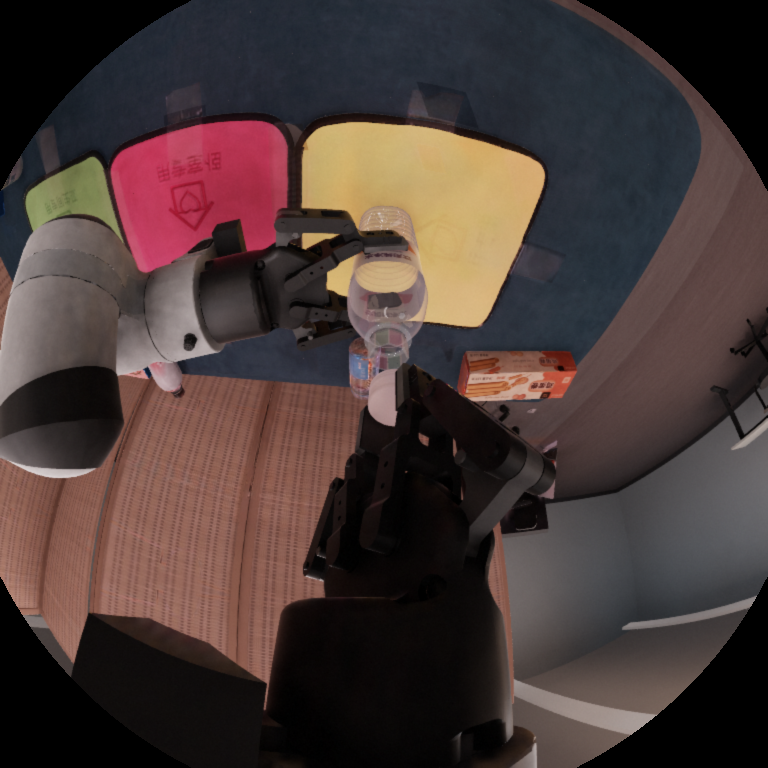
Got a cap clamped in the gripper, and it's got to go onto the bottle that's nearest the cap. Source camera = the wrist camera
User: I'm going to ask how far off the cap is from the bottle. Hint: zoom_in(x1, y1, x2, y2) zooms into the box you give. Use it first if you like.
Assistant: zoom_in(320, 350, 430, 460)
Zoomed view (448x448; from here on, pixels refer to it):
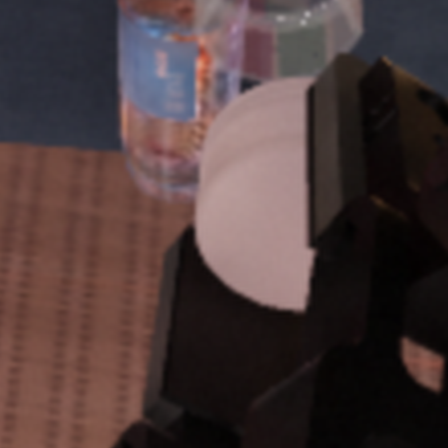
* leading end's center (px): [305, 163]
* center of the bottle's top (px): [278, 31]
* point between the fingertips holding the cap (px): [305, 208]
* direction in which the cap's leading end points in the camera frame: [0.04, -0.58, 0.81]
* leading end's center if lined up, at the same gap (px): [279, 122]
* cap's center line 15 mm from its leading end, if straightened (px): [307, 245]
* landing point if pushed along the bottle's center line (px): [303, 73]
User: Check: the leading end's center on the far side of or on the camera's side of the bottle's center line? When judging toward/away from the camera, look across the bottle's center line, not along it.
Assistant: far side
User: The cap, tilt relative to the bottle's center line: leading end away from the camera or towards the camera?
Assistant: away
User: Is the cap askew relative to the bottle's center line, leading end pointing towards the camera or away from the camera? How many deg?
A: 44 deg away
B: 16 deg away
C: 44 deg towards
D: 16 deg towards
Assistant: B
